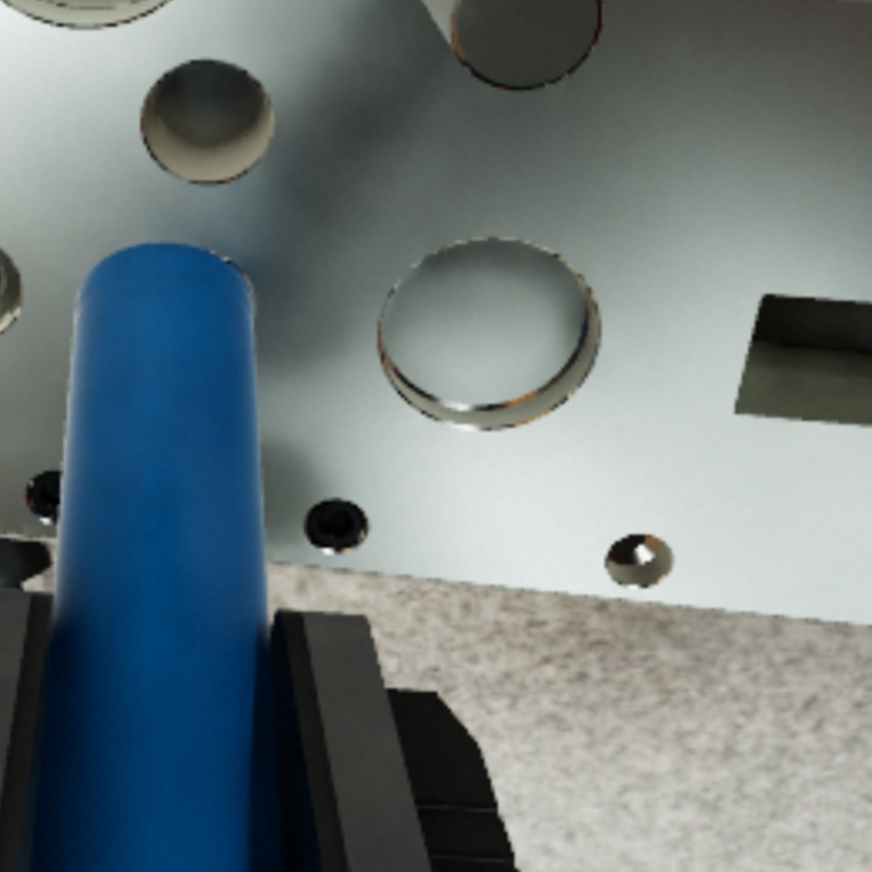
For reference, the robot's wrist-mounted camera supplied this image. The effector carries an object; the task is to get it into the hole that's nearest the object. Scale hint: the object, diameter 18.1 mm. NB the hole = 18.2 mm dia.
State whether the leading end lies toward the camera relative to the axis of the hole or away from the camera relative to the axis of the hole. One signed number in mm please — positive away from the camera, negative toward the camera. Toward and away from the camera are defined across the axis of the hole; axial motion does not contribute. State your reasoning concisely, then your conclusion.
Leading end at (163, 300), hole at (206, 123)
Gap along the axis ≈ 59.8 mm
Pushed straight in, it lands at (184, 120)
Its miss has a component of 0.3 px toward the camera
Scale that way ≈ 6.52 px/mm
Offset = 0.3 / 6.52 = 0.0 mm
Answer: 0.0
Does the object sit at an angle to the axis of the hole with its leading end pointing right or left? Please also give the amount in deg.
Left, 4°
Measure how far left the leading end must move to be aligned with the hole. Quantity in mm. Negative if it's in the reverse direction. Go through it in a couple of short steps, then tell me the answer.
Leading end at (163, 300), hole at (206, 123)
Gap along the axis ≈ 59.8 mm
Pushed straight in, it lands at (184, 120)
Its miss has a component of 22.9 px left
Scale that way ≈ 6.91 px/mm
Offset = 22.9 / 6.91 = 3.3 mm
Answer: -3.3
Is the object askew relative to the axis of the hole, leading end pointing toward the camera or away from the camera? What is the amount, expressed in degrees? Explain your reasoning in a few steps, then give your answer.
If it were straight, the object would be seen about 26° from end-on
It's seen about 47° from end-on
Its back end leans 47 - 26 = 21° away from the camera, so its leading end points toward the camera
Answer: Toward, 21°
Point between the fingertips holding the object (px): (158, 755)
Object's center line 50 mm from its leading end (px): (157, 789)
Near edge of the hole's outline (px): (212, 61)
